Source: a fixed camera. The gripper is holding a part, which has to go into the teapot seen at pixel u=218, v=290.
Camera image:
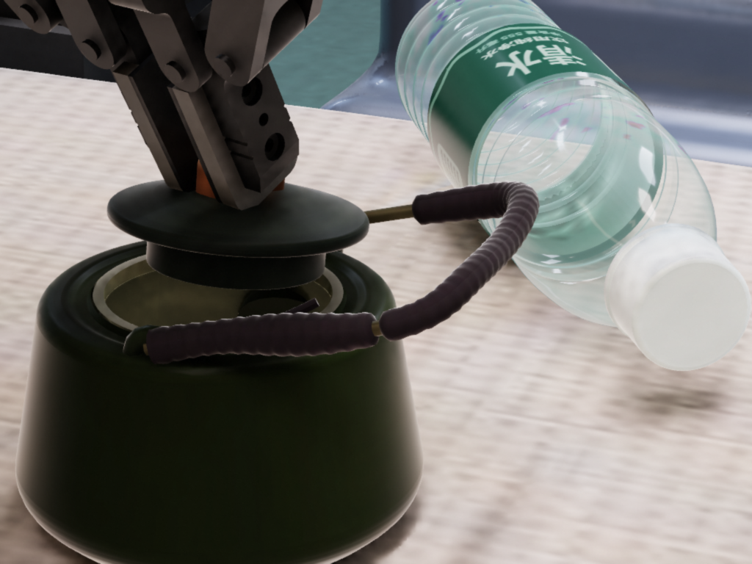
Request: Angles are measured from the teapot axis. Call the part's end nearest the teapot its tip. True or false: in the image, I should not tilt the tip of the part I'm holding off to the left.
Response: True
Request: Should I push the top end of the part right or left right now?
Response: Left
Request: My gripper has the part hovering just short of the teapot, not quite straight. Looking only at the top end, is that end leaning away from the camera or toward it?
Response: Away from the camera.
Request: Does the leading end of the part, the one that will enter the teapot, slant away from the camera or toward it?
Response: toward
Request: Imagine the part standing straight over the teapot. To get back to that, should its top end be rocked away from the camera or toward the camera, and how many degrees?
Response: Toward the camera, 6 degrees.
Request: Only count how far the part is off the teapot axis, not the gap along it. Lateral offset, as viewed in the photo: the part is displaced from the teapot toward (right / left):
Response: Right
